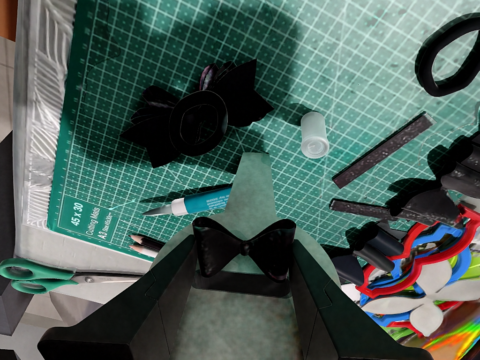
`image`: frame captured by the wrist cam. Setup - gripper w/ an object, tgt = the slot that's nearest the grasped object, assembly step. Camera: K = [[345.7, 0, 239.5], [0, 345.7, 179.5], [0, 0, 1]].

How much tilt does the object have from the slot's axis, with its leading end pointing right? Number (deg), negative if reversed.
0
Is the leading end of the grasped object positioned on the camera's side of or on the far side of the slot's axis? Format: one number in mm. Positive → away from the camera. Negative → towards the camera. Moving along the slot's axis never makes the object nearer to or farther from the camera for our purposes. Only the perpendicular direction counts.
+3.8
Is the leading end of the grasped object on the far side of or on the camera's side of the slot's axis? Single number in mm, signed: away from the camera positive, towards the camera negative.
+3.8
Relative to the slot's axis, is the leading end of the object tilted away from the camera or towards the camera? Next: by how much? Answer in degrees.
Towards, 12°
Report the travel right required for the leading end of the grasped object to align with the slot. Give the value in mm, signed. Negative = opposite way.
+0.1
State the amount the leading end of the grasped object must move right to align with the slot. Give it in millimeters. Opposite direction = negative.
+0.1
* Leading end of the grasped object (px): (242, 275)
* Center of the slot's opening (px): (242, 283)
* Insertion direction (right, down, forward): [-0.01, 0.73, 0.68]
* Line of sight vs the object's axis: 44°
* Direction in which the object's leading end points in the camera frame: [-0.01, 0.86, 0.51]
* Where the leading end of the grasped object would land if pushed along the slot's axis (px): (242, 276)
